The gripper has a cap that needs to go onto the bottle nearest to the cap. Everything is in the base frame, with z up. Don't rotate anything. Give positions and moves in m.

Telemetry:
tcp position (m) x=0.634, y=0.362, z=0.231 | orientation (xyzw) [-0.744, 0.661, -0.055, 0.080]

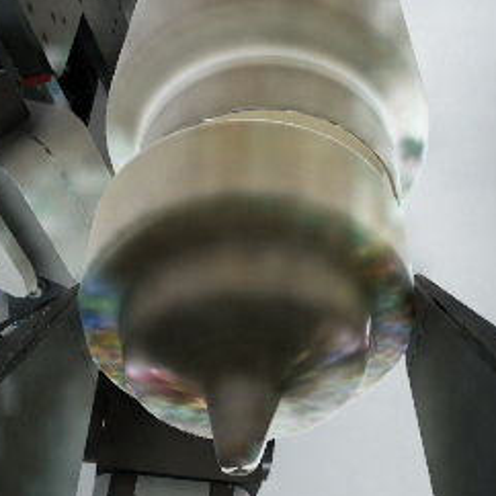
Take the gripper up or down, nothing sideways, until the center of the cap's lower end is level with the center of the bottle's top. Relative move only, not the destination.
x=0.000, y=0.000, z=-0.005
